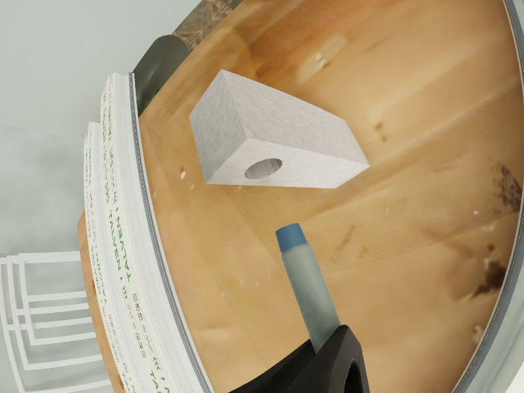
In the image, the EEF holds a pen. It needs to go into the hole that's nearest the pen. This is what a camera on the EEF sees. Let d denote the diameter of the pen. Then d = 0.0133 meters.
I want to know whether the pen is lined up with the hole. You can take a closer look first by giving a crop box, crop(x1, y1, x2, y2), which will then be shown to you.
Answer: crop(160, 90, 440, 370)
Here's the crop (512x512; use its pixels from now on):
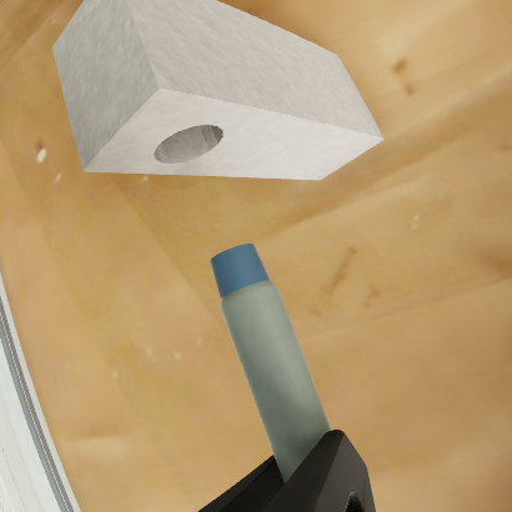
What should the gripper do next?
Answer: It's lined up and straight, so guide it straight in.
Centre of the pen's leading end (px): (232, 253)
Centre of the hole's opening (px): (189, 145)
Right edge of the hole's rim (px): (223, 132)
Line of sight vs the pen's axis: 77 degrees
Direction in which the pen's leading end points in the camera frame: [-0.32, -0.88, 0.36]
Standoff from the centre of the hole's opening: 28.9 mm
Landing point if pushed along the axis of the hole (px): (190, 144)
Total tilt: 2 degrees
